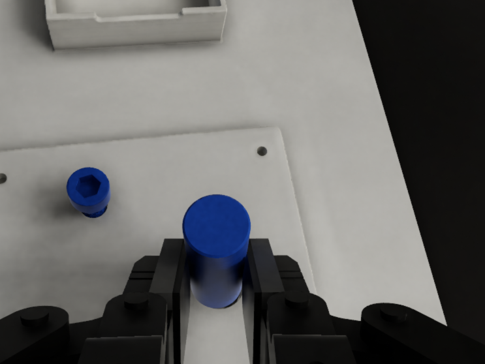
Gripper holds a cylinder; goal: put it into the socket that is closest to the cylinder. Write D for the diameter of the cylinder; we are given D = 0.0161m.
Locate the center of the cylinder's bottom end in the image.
(216,283)
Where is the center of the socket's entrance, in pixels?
(218,282)
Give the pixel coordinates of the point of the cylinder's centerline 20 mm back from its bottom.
(216,263)
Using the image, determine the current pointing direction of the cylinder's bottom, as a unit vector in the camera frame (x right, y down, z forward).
[-0.04, 0.44, 0.90]
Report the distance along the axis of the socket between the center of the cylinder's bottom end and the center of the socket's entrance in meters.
Can't tell exactly from nearly end-on: probably 0.000 to 0.016 m. A side view would settle it.
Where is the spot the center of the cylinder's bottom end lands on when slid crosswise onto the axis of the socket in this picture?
(222,276)
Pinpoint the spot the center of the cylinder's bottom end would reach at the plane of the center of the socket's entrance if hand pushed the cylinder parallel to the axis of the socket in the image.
(212,288)
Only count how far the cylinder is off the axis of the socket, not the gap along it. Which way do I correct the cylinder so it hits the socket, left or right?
right
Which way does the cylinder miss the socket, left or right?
left
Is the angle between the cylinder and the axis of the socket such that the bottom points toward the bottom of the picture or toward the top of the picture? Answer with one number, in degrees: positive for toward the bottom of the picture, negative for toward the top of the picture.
5
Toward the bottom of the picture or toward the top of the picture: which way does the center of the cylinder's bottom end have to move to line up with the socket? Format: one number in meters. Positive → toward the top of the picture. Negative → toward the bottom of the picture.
0.002
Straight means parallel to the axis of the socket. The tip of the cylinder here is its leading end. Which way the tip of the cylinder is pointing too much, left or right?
It points too much to the right.
